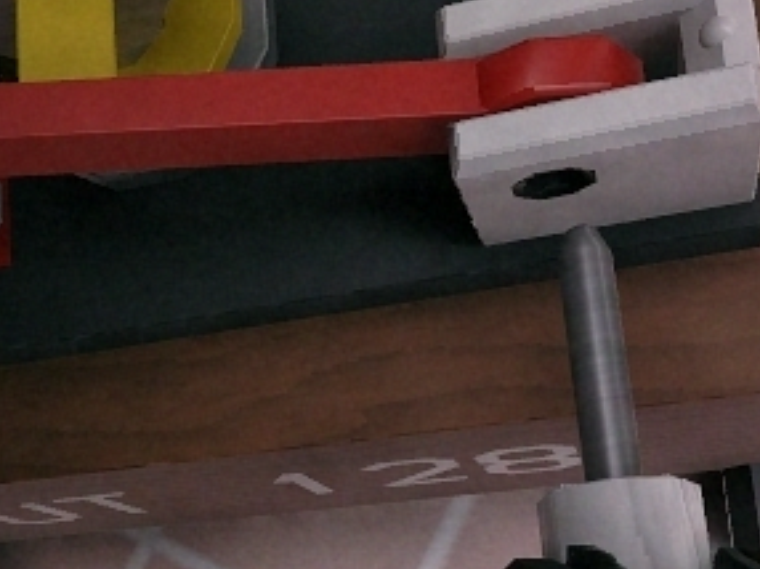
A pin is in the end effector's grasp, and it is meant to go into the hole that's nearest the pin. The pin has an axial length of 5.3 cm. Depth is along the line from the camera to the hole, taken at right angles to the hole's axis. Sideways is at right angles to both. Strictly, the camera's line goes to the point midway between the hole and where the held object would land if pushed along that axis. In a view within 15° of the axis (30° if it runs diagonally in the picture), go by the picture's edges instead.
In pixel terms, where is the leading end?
(580, 228)
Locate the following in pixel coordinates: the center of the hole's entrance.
(553, 183)
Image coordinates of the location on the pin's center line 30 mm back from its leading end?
(621, 533)
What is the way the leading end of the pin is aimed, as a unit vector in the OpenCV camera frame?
[-0.03, -0.97, 0.26]
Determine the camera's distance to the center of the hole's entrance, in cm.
14.0 cm
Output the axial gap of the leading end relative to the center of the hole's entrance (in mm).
6 mm
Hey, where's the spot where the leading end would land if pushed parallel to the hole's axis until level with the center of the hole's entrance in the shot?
(572, 170)
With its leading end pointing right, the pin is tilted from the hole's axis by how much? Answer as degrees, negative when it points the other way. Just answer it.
-1
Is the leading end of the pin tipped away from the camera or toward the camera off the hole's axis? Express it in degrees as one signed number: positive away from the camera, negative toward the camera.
4
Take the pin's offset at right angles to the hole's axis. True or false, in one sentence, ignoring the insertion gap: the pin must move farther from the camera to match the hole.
True, it must move farther from the camera.
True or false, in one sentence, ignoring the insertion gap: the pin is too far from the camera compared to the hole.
False, it is not too far from the camera.
